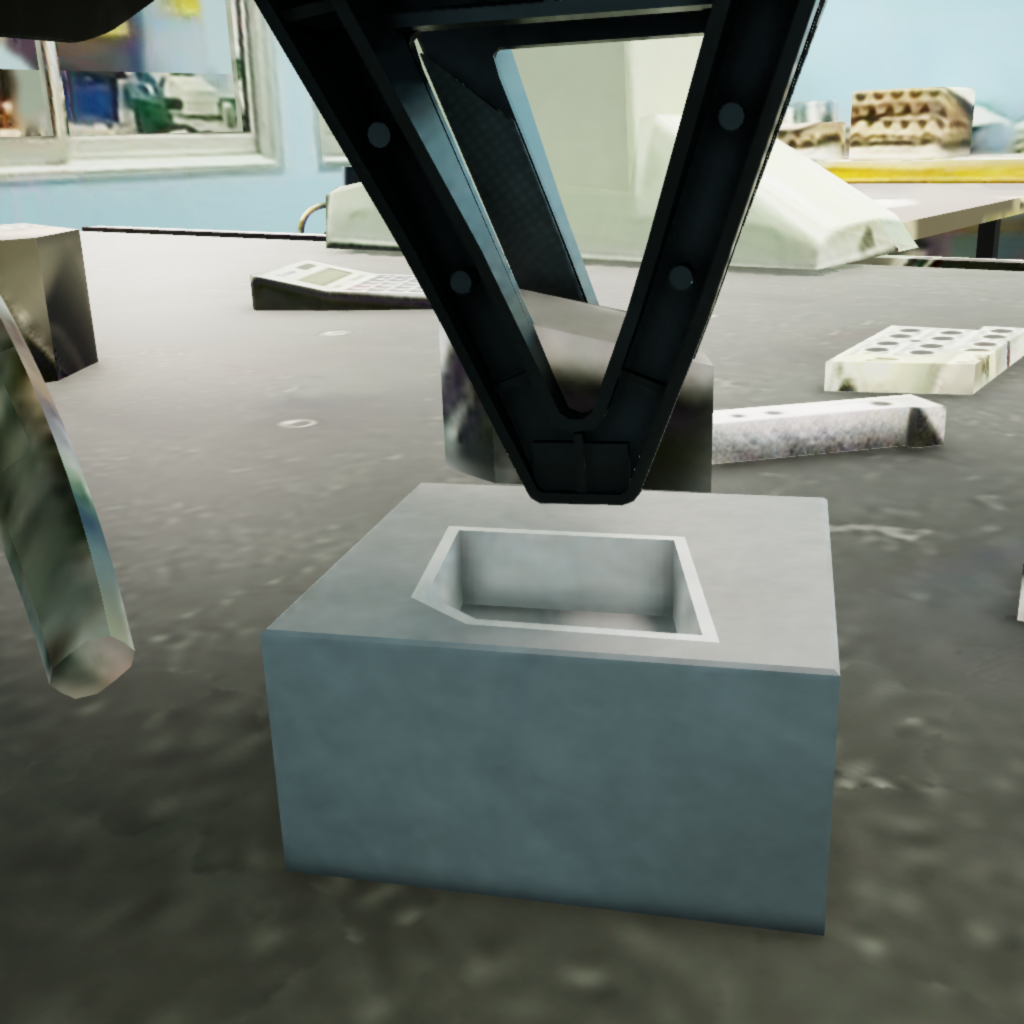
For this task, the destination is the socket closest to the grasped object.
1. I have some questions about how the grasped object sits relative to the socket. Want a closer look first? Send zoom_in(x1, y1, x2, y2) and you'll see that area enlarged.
zoom_in(280, 280, 900, 900)
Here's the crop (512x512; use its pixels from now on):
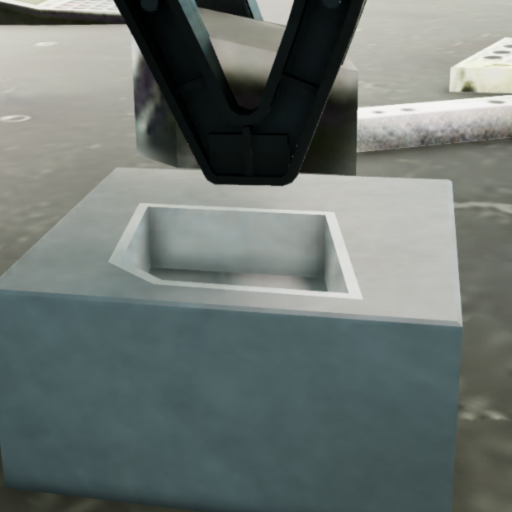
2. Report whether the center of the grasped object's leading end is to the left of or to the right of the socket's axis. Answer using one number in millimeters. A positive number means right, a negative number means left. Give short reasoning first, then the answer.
Leading end at (246, 143), socket at (235, 244)
Gap along the axis ≈ 18.8 mm
Pushed straight in, it lands at (247, 244)
Its miss has a component of 12.2 px right
Scale that way ≈ 5.61 px/mm
Offset = 12.2 / 5.61 = 2.2 mm
Answer: 2.2
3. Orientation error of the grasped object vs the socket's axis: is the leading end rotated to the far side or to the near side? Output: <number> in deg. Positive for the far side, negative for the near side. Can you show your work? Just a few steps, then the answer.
Leading end at (246, 143)
20 mm back along its center line: (244, 26)
If it were straight, that would be at (244, 26)
The difference has a component of 0.0 px to the near side
At about 0.89 px/mm, that's 0.0 / 0.89 = 0.0 mm
Its rear end leans asin(0.0 / 20) = 0° that way
Answer: 0
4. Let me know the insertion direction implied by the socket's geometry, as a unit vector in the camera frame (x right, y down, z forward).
[0.03, 0.95, 0.31]
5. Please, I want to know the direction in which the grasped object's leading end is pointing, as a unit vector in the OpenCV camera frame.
[0.03, 0.95, 0.31]
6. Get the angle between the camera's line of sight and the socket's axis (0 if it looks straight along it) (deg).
69
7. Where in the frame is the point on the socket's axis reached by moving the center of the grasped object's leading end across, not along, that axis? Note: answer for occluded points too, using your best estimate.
(233, 142)
